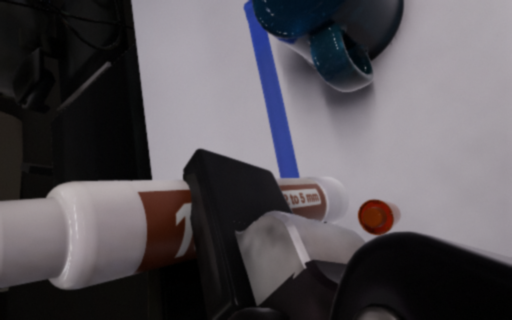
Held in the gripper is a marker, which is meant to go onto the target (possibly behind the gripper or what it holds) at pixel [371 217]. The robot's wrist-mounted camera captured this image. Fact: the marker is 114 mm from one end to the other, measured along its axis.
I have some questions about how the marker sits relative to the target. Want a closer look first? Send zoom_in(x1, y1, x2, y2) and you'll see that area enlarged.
zoom_in(270, 100, 430, 260)
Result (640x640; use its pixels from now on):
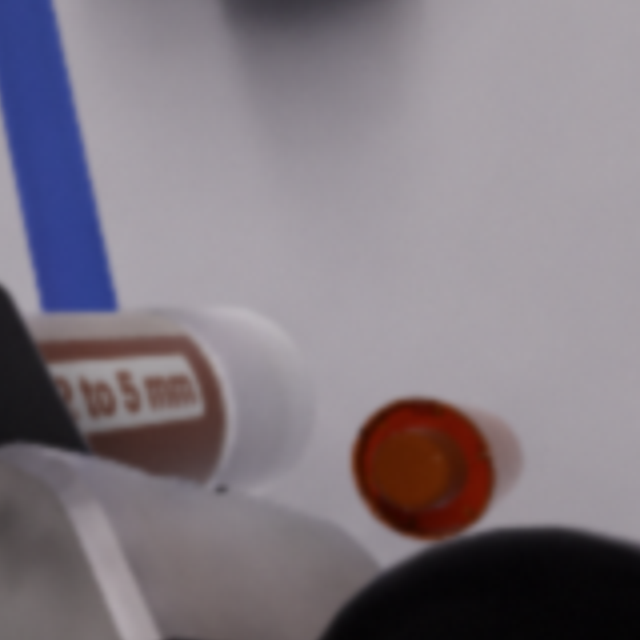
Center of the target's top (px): (406, 471)
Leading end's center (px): (227, 401)
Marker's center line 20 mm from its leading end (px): (114, 416)
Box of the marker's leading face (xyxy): [145, 306, 318, 496]
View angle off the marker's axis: 28°
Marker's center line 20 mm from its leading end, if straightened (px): (119, 410)
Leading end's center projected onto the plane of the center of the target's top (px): (424, 385)
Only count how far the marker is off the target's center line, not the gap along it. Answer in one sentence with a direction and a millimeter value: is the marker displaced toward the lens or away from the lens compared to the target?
It is displaced 4.7 mm toward the lens.
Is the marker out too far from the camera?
No
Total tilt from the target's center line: 2°
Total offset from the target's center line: 11.6 mm
